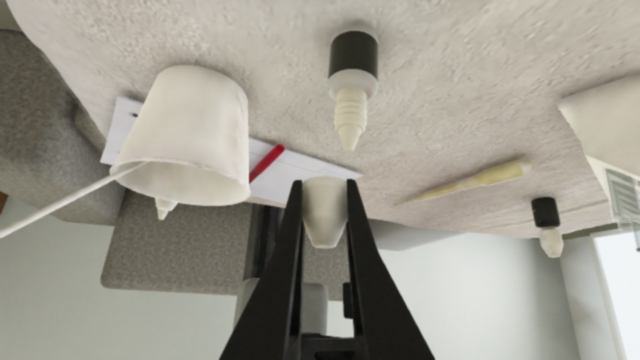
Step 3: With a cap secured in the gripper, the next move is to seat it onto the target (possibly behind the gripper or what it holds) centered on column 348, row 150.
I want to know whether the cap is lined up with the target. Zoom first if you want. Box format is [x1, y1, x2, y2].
[270, 140, 430, 300]
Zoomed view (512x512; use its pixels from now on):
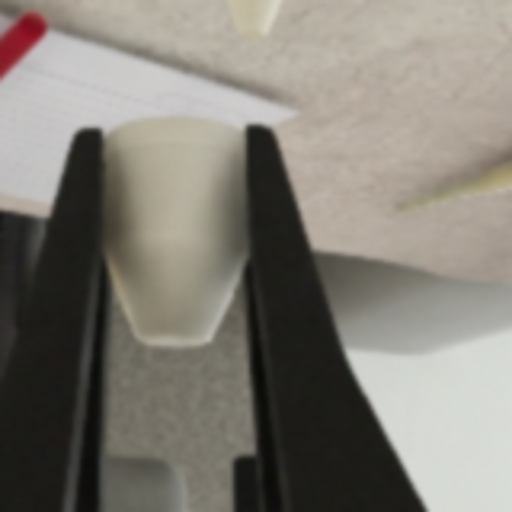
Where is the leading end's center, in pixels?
(178,142)
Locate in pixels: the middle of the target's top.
(252,34)
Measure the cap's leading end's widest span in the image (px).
149 px
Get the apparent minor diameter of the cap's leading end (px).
50 px
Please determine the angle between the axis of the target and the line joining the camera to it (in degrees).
64°
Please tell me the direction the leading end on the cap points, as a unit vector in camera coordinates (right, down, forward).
[0.03, -0.94, 0.35]
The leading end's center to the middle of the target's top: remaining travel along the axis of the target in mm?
12 mm
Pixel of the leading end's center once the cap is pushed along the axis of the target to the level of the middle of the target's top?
(181,59)
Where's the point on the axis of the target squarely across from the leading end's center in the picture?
(251,122)
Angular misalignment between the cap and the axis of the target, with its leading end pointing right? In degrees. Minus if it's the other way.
-1
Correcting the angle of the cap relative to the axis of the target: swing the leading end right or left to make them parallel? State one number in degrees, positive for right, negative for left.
+1
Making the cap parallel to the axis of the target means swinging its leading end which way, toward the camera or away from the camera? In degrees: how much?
away, 1°
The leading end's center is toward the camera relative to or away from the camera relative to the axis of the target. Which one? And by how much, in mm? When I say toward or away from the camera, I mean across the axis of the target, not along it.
away, 8 mm
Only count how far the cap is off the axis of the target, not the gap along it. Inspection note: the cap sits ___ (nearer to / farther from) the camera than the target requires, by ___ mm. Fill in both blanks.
Farther from, 8 mm
